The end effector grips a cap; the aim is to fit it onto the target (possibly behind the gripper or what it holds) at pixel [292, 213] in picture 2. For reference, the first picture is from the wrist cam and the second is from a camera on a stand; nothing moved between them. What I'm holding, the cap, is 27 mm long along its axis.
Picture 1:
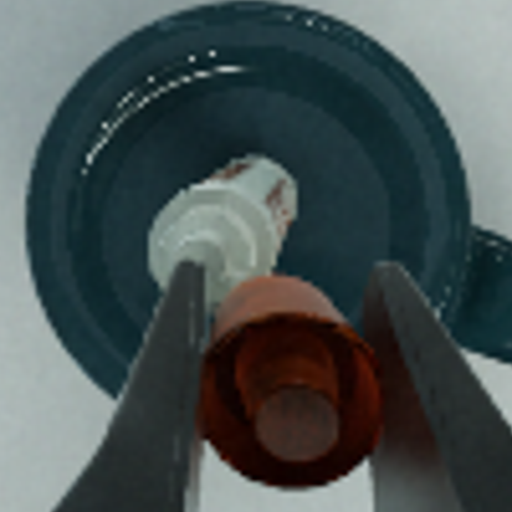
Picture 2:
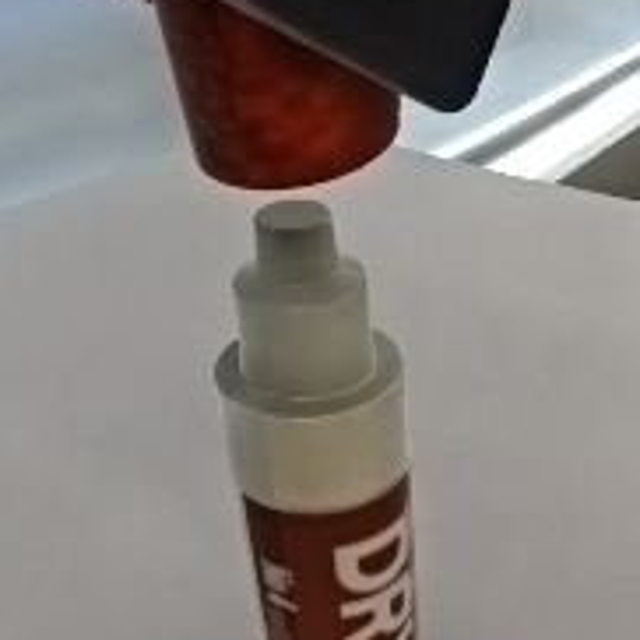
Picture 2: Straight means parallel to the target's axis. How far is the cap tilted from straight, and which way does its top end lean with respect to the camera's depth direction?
6 degrees, top end toward the camera
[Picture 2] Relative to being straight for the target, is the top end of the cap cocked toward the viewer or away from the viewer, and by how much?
Toward the viewer, 6°
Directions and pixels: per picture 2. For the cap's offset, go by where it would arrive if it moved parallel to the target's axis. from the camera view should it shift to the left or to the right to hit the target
to the left
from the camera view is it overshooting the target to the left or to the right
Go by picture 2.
to the right
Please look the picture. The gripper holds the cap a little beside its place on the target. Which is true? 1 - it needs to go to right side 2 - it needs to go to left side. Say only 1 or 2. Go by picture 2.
2
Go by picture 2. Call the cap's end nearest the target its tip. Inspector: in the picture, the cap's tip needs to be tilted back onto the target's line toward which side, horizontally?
Left
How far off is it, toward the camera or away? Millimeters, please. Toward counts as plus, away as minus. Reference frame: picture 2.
+11.5 mm
